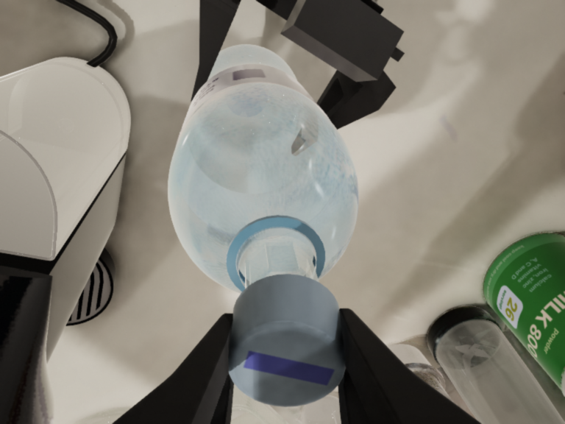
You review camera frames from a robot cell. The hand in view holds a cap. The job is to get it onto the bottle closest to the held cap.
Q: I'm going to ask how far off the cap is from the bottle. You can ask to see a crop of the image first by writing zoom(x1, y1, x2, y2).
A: zoom(170, 200, 350, 380)
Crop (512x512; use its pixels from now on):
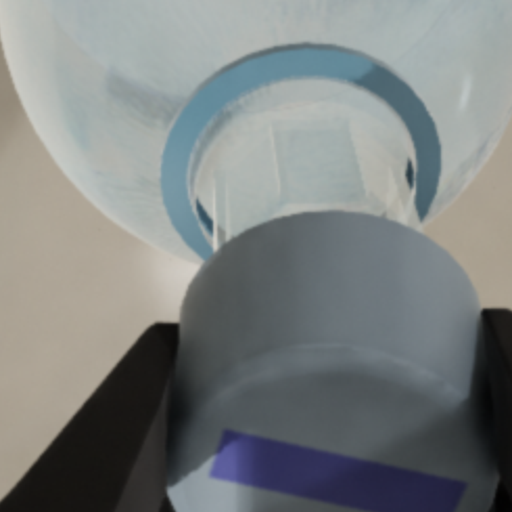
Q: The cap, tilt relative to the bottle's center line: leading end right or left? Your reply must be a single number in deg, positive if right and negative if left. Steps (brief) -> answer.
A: Leading end at [331, 334]
10 mm back along its center line: [331, 415]
If it were straight, that would be at [345, 412]
The difference has a component of 14.0 px left
At about 11.6 px/mm, that's 14.0 / 11.6 = 1.2 mm
Its rear end leans asin(1.2 / 10) = 7° that way, so its leading end points right
Final answer: 7
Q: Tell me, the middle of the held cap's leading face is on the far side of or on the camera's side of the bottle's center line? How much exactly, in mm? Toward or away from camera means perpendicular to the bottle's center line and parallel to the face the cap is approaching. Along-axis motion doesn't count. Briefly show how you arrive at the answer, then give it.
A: Leading end at [331, 334], bottle at [320, 277]
Gap along the axis ≈ 11.0 mm
Pushed straight on, it lands at [317, 261]
Its miss has a component of 16.1 px towards the camera
Scale that way ≈ 7.8 px/mm
Offset = 16.1 / 7.8 = 2.1 mm
Final answer: Camera's side, 2.1 mm
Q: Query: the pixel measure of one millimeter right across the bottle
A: 9.8
